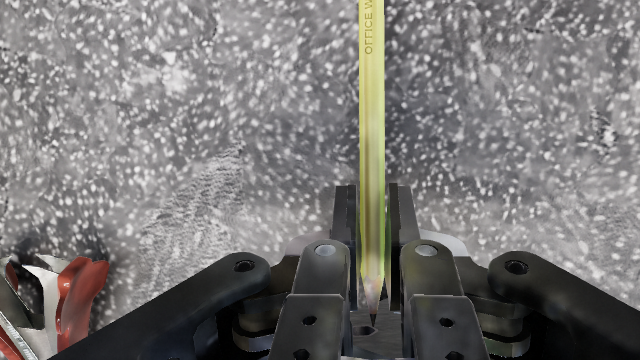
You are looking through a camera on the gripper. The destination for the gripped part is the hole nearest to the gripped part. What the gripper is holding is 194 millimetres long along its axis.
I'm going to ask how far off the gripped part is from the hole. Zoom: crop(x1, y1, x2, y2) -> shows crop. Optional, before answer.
crop(270, 210, 420, 360)
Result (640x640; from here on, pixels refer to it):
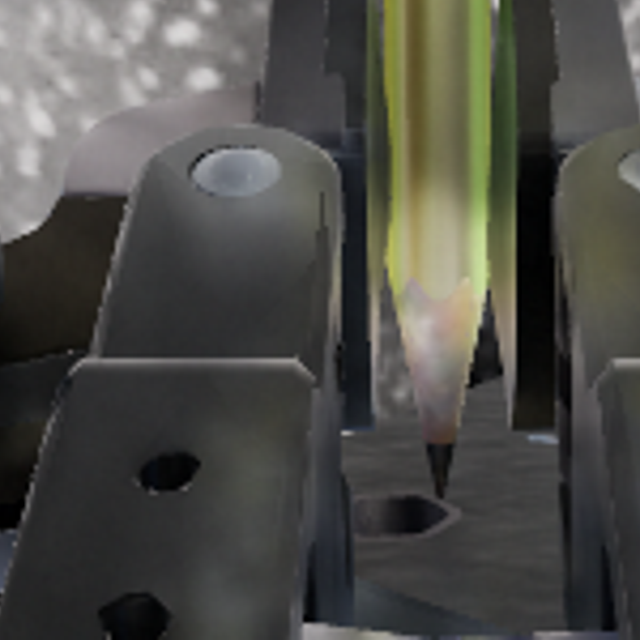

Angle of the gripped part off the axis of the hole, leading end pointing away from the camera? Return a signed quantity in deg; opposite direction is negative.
0

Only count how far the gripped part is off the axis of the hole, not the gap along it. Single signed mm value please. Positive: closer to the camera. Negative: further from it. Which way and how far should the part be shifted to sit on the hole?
3

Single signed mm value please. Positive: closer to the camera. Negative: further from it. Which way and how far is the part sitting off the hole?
-3

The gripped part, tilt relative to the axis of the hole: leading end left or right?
Left

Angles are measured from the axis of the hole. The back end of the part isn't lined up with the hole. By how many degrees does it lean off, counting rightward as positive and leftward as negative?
+3°

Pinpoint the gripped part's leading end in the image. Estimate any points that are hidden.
(440, 497)

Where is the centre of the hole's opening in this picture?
(390, 515)

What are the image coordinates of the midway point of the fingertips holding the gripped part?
(436, 17)

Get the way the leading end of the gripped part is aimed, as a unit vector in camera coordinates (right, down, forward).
[0.01, 1.00, 0.07]

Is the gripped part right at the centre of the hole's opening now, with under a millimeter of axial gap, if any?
Yes

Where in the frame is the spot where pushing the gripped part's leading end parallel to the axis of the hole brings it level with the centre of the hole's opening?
(440, 498)

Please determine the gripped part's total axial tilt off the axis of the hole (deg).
3°
